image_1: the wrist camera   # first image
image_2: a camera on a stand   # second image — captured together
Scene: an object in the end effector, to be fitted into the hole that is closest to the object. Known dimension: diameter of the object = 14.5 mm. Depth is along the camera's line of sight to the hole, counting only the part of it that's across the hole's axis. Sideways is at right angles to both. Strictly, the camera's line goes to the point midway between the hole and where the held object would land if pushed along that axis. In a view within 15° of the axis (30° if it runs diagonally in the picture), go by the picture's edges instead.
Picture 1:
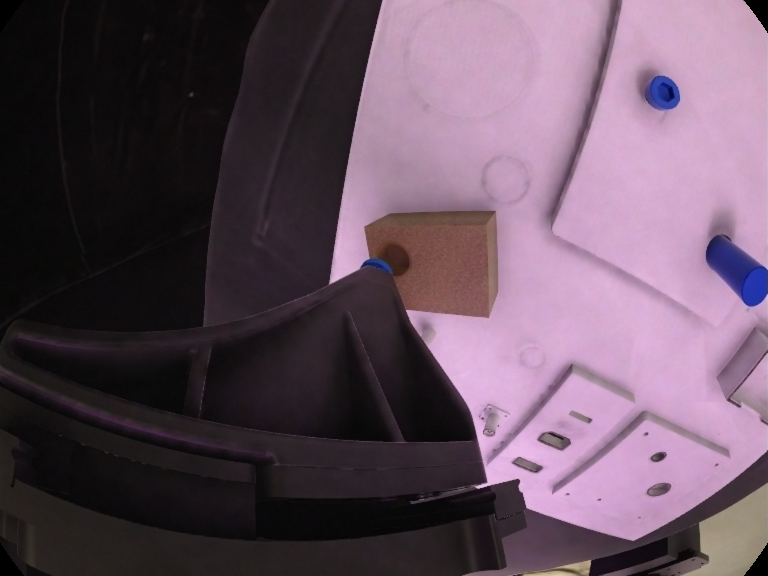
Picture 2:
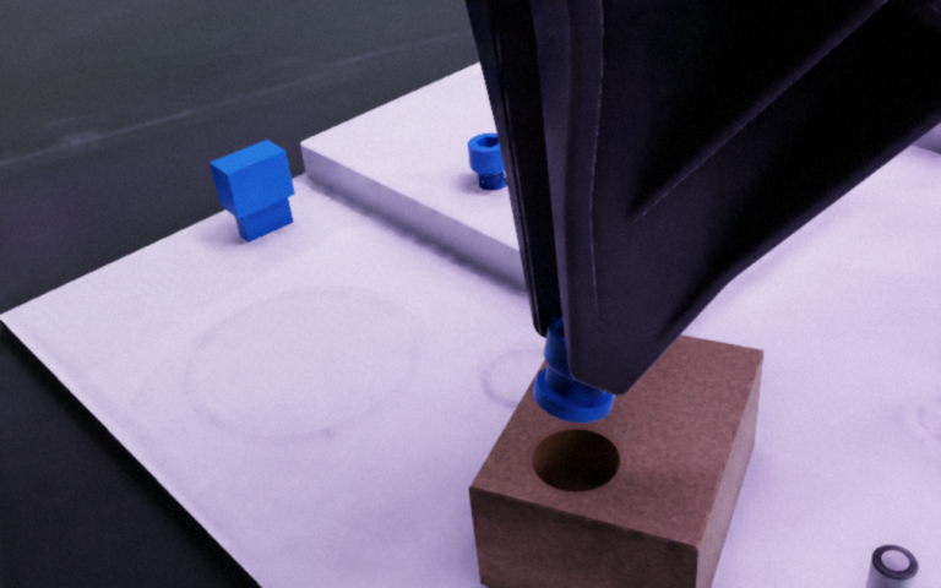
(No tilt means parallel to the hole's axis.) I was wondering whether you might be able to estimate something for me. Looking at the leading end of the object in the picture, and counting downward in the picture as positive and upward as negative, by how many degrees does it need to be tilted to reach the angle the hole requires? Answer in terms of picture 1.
+13°
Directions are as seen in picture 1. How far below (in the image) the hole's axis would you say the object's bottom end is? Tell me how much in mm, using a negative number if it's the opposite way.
-0.3
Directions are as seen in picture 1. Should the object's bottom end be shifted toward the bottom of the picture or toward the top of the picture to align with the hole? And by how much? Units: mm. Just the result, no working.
down, 0.3 mm
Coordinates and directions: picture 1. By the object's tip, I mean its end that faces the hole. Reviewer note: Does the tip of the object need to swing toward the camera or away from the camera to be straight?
The tip needs to swing 3° toward the camera.
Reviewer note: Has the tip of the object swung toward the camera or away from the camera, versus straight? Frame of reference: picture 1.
The tip has swung 3° away from the camera.
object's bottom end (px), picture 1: [376, 272]
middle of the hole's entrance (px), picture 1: [393, 260]
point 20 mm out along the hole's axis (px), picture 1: [372, 276]
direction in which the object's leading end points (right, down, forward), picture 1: [0.27, -0.56, 0.79]
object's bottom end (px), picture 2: [572, 400]
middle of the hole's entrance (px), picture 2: [575, 459]
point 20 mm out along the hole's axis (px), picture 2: [572, 379]
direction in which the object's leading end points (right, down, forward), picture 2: [-0.12, 0.87, 0.49]
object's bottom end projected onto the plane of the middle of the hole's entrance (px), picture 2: [574, 461]
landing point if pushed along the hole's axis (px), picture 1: [392, 259]
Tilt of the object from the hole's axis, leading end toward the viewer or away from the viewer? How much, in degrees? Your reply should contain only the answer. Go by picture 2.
toward, 6°
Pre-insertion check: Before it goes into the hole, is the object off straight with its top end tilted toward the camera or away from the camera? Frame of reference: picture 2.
Its top end is tilted 6° away from the camera.
